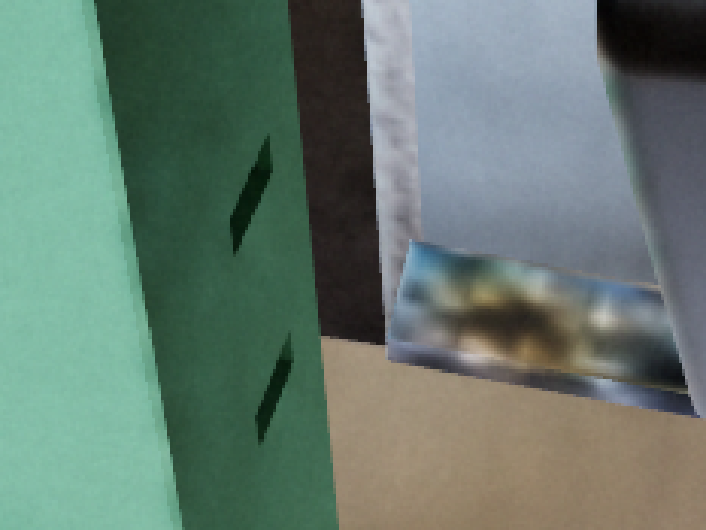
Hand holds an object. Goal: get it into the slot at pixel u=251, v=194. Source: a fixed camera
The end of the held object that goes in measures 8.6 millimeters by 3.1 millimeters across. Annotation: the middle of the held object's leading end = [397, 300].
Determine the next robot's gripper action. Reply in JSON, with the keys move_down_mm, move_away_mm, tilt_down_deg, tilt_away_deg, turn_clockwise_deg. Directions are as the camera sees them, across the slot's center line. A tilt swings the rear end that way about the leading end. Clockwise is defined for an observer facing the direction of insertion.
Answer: {"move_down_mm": -5.7, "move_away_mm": 6.3, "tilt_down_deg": -1, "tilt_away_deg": -6, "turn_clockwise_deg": 10}
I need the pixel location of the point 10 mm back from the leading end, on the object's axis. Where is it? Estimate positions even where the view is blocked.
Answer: [538, 326]
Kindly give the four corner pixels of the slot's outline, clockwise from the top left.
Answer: [268, 131], [272, 170], [234, 259], [229, 220]
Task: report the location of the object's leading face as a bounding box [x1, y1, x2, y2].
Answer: [384, 238, 410, 362]
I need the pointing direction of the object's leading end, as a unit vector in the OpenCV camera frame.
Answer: [-0.98, -0.18, 0.03]
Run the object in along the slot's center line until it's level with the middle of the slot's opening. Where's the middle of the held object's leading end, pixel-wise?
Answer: [215, 269]
